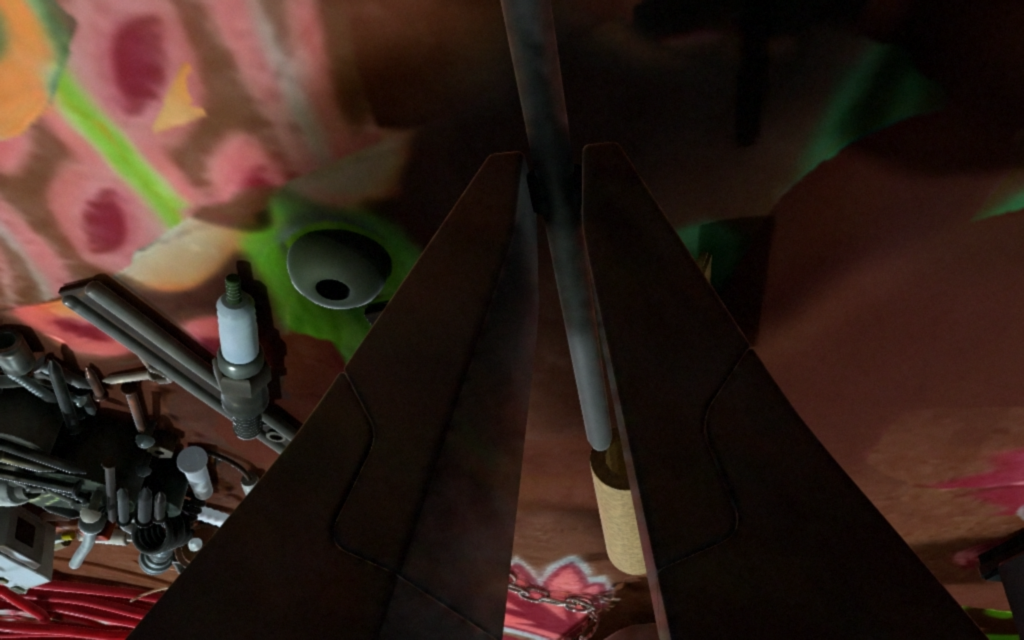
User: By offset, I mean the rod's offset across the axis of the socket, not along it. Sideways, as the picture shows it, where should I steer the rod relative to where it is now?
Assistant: Further right
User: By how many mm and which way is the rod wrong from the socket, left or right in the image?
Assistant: 4.4 mm left
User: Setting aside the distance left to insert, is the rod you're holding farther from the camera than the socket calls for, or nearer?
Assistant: Nearer
